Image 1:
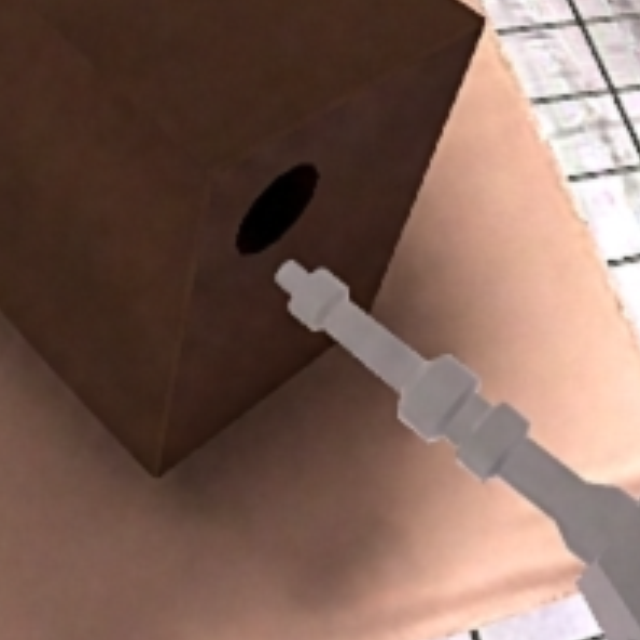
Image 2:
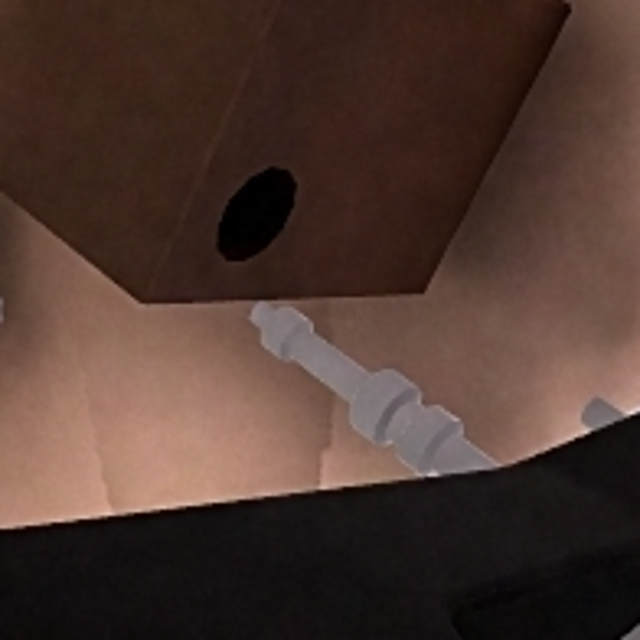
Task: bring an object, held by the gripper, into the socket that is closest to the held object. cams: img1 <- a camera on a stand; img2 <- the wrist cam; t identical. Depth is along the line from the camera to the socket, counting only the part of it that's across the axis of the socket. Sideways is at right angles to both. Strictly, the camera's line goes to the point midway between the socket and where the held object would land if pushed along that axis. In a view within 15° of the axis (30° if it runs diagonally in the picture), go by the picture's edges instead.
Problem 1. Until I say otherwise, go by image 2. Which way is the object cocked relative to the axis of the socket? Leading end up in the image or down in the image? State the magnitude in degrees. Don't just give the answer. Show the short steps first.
Leading end at [258, 311]
20 mm back along its center line: [419, 432]
If it were straight, that would be at [419, 436]
The difference has a component of 2.8 px up in the image
At about 11.66 px/mm, that's 2.8 / 11.66 = 0.2 mm
Its rear end leans asin(0.2 / 20) = 1° that way, so its leading end points down in the image
Answer: down, 1 deg
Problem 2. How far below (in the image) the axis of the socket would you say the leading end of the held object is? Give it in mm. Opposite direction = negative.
7.0
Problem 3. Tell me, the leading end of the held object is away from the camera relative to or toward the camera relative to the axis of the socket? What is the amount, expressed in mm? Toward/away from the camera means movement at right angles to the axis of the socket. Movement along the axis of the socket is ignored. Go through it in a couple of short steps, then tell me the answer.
Image 2: leading end at [258, 311], socket at [257, 215]
Image 1: leading end at [284, 270], socket at [278, 210]
Let g be the gap along the axis, d the offset away from image 2's camera, and s the offset downward in image 2
s ≈ 7.0 mm
In image 2 it looks 5.2 mm out along the axis: 0.85 g + 0.53 d - 0.02 s = 5.2
In image 1 it looks 3.3 mm across the axis (down is positive): 0.87 d + 0.49 s = 3.3
Solving: g = 6.4 mm, d = -0.1 mm
Answer: toward, 0.1 mm
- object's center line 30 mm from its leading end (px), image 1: [586, 514]
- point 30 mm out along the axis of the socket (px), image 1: [546, 436]
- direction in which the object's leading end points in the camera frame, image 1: [-0.76, -0.55, 0.35]
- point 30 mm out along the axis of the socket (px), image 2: [501, 394]
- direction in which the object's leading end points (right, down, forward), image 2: [-0.74, -0.54, 0.40]
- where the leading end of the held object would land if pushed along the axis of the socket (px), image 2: [210, 275]
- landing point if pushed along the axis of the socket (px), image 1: [229, 221]
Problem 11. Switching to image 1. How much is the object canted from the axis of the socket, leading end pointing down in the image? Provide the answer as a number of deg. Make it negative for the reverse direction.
2
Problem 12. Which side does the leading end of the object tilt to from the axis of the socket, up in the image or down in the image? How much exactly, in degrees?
down, 2 deg
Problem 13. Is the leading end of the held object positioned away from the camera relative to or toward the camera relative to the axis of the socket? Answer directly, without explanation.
toward
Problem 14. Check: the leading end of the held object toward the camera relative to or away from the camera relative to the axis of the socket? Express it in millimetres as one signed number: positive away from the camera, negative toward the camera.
-6.1
